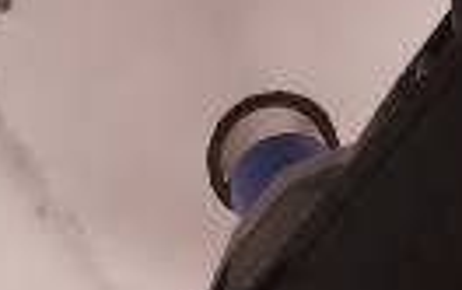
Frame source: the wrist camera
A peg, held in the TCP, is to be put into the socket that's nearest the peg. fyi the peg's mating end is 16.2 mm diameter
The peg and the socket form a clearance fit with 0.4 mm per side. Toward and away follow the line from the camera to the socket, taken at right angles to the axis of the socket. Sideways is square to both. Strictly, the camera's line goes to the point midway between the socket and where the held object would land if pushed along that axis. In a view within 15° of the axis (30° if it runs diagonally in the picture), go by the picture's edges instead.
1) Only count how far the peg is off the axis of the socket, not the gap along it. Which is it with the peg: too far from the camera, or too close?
Too close to the camera, 4.5 mm.
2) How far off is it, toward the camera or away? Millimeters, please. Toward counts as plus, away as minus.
+4.5 mm
